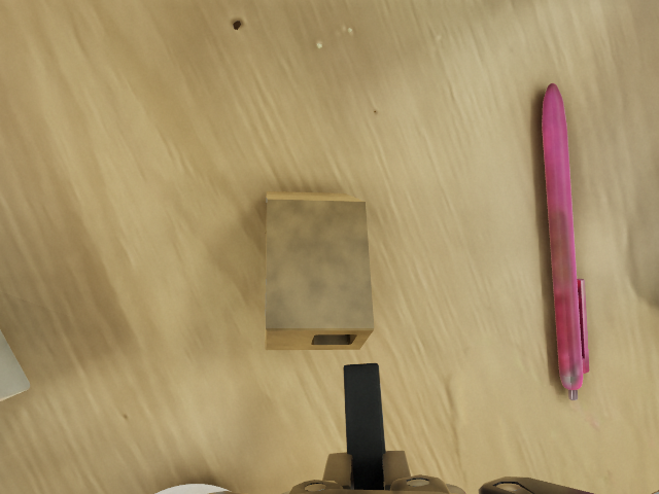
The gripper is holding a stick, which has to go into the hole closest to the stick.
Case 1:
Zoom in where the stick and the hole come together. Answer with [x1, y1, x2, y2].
[240, 244, 490, 494]
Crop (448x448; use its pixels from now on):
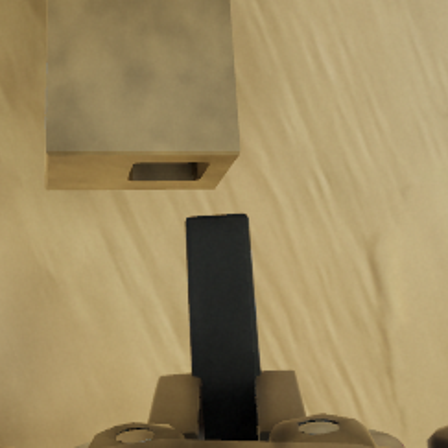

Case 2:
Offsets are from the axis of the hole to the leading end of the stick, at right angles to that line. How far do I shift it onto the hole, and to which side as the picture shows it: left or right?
8.5 mm to the left

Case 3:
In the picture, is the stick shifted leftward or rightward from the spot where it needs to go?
It's shifted rightward.

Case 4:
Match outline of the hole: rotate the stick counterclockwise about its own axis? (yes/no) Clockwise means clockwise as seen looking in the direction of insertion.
No

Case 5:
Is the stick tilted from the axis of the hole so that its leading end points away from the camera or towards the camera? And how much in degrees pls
6 degrees away

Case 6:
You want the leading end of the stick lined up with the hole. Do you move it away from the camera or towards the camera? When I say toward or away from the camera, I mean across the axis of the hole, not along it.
Towards

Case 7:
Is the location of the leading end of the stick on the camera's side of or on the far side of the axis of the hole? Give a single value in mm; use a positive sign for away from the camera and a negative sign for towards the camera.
4.9

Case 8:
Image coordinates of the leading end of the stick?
[217, 222]

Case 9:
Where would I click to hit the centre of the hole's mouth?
[167, 172]

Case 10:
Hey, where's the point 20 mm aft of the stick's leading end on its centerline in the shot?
[224, 337]

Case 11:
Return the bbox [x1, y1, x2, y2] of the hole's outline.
[126, 162, 211, 181]

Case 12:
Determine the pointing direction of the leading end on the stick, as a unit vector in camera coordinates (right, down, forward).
[-0.03, -0.87, 0.49]

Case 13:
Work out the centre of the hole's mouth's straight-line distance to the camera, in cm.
17.7 cm

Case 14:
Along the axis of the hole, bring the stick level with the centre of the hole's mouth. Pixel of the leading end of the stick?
[215, 176]

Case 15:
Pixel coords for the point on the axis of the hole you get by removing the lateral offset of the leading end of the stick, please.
[169, 218]
